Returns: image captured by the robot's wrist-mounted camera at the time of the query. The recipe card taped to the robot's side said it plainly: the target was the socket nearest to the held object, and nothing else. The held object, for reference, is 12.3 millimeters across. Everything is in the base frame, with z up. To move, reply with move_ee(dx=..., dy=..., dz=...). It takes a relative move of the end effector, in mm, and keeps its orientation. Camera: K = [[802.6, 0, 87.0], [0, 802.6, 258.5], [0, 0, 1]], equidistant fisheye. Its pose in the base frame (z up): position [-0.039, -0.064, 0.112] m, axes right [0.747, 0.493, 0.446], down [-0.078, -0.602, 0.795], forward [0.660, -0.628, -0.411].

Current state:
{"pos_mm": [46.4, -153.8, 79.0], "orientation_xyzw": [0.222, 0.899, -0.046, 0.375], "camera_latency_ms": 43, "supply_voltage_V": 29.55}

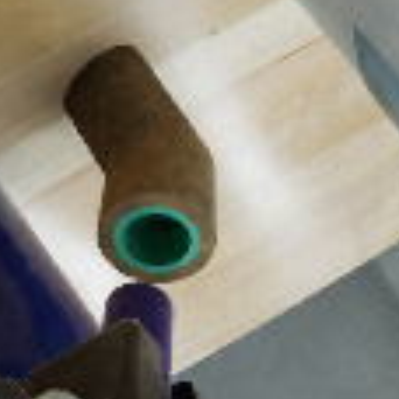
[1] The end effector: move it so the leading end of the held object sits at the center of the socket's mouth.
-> move_ee(dx=18.4, dy=-3.2, dz=-16.4)
